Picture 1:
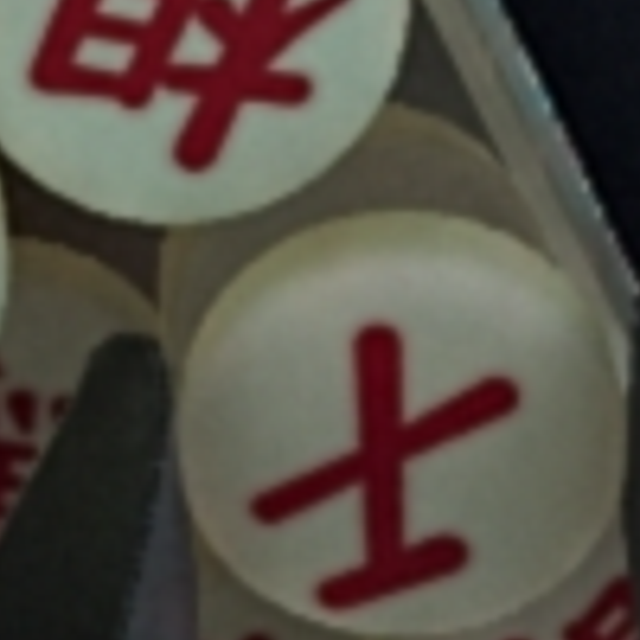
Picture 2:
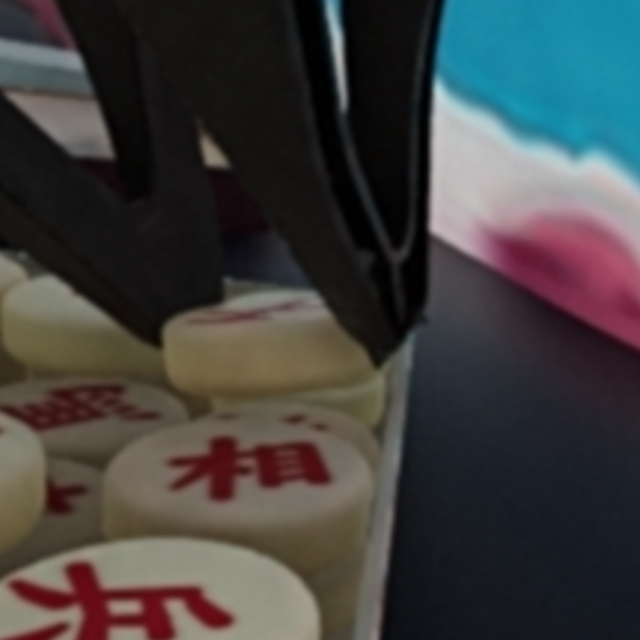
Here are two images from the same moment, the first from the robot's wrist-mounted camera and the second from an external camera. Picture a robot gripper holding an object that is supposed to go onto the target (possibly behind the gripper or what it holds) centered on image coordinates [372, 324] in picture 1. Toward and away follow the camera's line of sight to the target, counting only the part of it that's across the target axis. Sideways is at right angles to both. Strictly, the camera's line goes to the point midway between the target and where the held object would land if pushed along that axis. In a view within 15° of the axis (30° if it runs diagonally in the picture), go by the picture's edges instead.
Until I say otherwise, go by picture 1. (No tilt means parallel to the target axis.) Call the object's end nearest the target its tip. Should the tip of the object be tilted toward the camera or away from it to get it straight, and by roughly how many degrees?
Toward the camera, 8°

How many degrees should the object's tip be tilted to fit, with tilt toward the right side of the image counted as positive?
-11°
